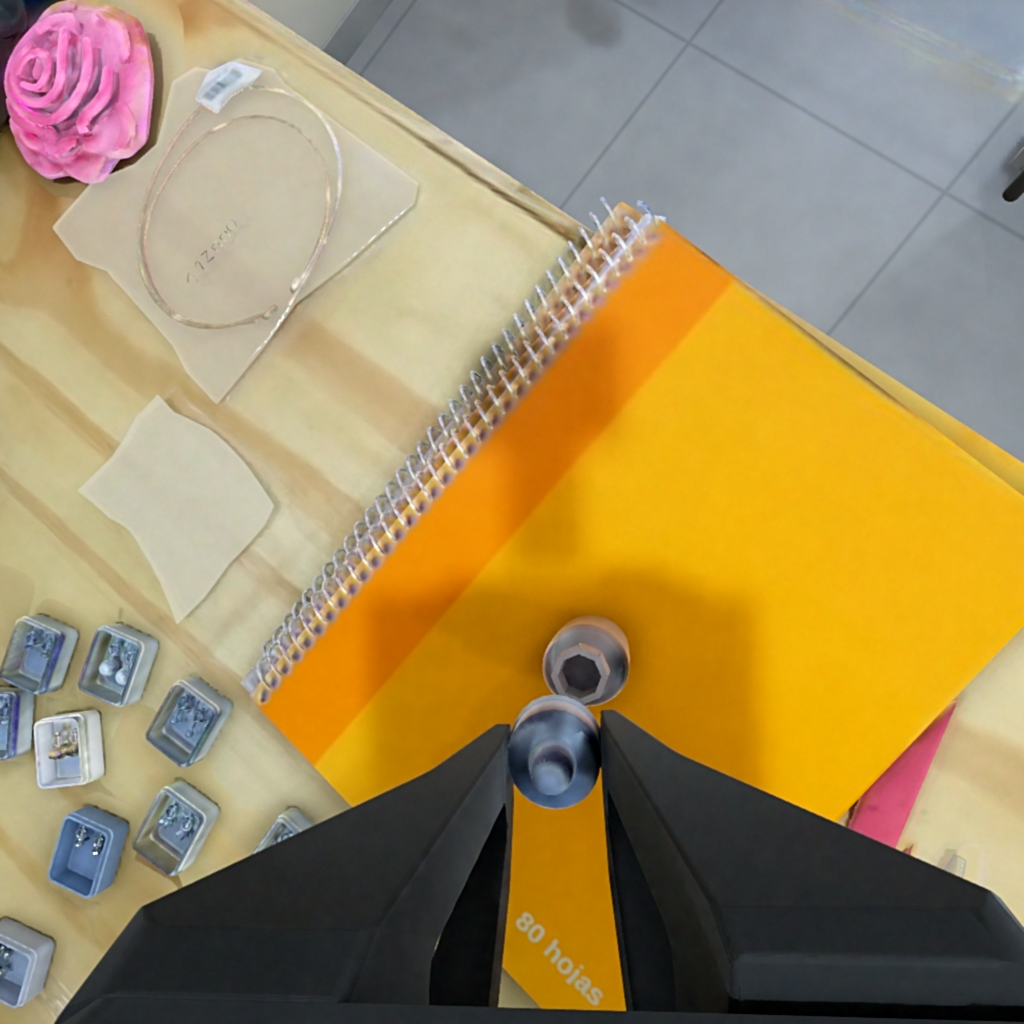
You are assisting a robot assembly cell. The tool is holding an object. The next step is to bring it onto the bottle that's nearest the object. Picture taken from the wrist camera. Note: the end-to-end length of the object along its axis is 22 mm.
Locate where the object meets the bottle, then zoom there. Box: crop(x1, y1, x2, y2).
crop(460, 560, 680, 780)
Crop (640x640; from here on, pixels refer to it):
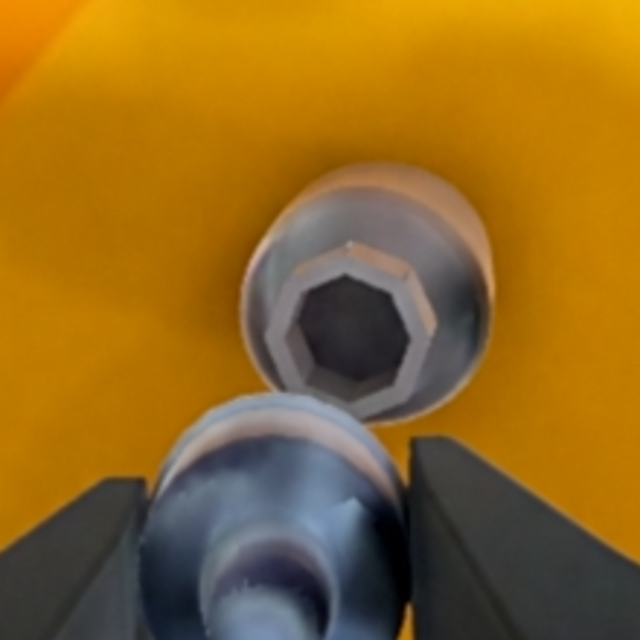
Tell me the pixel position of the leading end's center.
(283, 531)
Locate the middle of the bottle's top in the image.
(347, 337)
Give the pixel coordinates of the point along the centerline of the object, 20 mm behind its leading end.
(270, 616)
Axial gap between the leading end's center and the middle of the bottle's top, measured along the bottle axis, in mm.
Hard to tell when looking along the axis: roughly 27 to 43 mm. A side view would settle it.
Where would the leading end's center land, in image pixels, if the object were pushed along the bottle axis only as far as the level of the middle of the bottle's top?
(333, 428)
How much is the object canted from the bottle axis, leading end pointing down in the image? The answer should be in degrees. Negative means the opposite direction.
3
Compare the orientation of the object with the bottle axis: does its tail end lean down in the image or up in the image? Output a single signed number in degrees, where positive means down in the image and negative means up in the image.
-3
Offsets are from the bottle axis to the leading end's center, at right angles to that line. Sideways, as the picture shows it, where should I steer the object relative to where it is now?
Further right
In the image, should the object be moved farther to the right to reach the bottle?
Yes
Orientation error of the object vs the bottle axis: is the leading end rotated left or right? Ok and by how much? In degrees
Left, 6 degrees
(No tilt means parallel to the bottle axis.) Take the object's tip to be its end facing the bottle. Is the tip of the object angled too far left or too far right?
Too far left
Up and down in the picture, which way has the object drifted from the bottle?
Down
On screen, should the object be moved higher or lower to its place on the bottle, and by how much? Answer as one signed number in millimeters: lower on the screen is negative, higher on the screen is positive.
+7 mm
